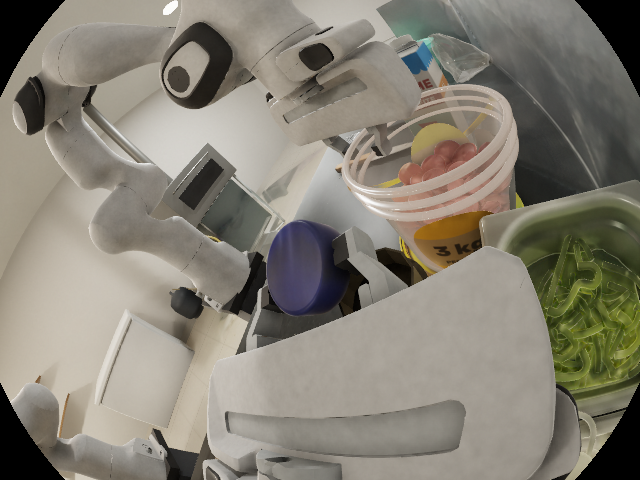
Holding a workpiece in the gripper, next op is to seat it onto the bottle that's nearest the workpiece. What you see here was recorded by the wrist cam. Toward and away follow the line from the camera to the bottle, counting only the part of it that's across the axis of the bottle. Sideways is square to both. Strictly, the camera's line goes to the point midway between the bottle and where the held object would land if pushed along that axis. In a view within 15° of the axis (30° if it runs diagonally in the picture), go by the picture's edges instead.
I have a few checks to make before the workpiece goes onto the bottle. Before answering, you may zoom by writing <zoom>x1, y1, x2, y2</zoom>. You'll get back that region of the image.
<zoom>180, 180, 400, 400</zoom>
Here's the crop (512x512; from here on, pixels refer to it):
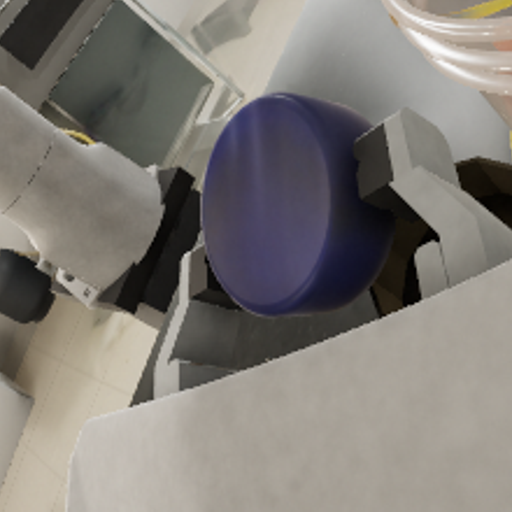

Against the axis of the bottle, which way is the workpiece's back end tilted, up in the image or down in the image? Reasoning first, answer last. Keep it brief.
Leading end at (316, 207)
20 mm back along its center line: (257, 203)
If it were straight, that would be at (266, 166)
The difference has a component of 32.9 px down in the image
At about 4.01 px/mm, that's 32.9 / 4.01 = 8.2 mm
Its back end leans asin(8.2 / 20) = 24° that way, so its leading end points up in the image
Answer: down

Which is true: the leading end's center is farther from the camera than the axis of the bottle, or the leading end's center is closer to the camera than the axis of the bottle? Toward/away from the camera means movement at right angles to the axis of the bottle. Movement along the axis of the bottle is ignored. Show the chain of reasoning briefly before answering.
Leading end at (316, 207), bottle at (449, 242)
Gap along the axis ≈ 15.6 mm
Pushed straight on, it lands at (350, 234)
Its miss has a component of 80.1 px farther from the camera
Scale that way ≈ 2.65 px/mm
Offset = 80.1 / 2.65 = 30.2 mm
Answer: farther

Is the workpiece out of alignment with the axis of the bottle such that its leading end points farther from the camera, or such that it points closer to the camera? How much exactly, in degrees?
farther, 14 degrees
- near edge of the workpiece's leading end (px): (389, 260)
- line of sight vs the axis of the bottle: 41 degrees
